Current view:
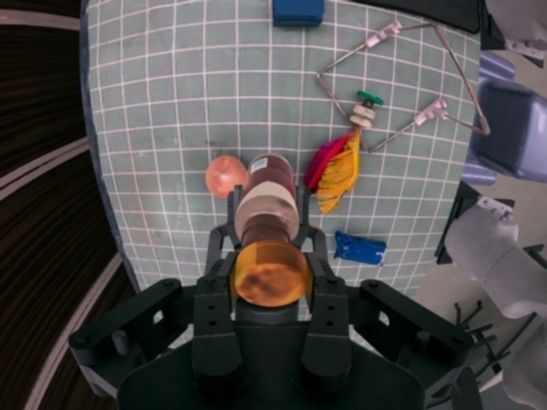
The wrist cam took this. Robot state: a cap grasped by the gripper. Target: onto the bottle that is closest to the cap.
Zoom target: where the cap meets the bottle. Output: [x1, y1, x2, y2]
[160, 170, 340, 350]
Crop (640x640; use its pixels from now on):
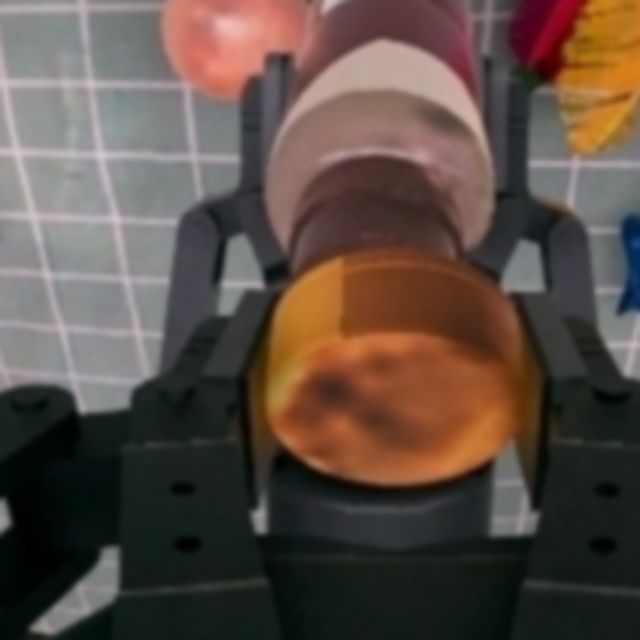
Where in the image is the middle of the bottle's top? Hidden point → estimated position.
(373, 304)
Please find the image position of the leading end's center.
(395, 338)
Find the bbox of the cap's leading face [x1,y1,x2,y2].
[272, 247, 519, 412]
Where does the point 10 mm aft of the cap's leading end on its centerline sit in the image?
(396, 386)
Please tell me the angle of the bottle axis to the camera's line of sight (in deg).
39
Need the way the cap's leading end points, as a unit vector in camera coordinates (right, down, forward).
[-0.01, -0.56, 0.83]
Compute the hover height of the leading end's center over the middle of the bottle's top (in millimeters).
32.8
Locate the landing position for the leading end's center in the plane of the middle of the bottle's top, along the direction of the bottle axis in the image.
(397, 225)
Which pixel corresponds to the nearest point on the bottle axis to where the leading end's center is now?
(368, 421)
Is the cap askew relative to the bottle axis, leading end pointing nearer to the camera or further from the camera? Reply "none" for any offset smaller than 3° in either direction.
nearer
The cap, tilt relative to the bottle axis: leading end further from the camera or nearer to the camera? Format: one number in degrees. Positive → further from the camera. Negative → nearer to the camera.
-7
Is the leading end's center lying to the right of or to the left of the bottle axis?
right
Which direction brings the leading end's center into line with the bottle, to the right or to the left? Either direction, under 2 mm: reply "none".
left
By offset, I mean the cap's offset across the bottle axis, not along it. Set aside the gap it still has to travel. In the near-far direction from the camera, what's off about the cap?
It's too near the camera.
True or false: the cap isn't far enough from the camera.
True
